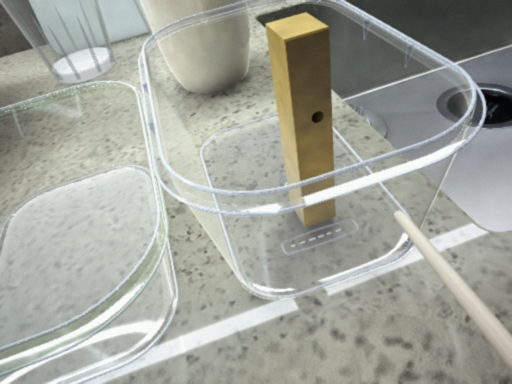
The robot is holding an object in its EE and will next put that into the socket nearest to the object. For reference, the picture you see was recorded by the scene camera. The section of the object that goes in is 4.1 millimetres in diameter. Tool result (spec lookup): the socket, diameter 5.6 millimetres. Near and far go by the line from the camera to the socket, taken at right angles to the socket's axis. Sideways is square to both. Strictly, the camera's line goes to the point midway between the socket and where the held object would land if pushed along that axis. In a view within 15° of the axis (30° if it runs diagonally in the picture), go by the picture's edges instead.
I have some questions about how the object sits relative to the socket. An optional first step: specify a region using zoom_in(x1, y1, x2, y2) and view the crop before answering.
zoom_in(260, 70, 510, 320)
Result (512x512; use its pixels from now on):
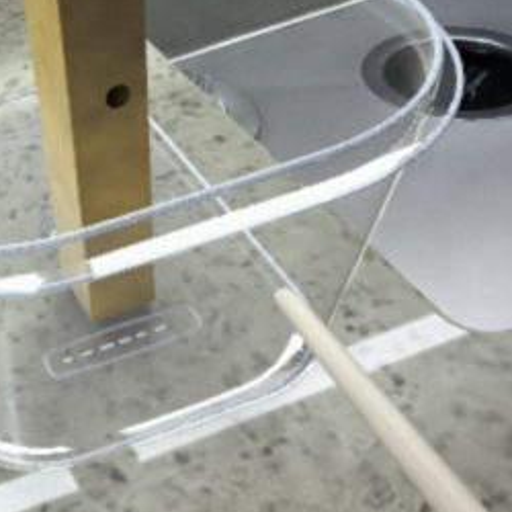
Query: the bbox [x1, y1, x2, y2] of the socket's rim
[105, 84, 130, 108]
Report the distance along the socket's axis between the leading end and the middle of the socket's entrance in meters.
0.0641 m
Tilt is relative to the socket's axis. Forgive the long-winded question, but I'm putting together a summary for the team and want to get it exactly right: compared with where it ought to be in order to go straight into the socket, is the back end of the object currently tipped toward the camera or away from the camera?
Away
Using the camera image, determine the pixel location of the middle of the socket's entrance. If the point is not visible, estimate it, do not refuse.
(117,96)
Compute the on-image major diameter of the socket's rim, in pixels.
27
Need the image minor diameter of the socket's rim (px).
21
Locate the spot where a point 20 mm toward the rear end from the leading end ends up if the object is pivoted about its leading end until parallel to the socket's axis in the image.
(364,384)
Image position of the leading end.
(280,291)
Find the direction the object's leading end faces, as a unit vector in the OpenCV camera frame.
[-0.30, -0.64, 0.71]
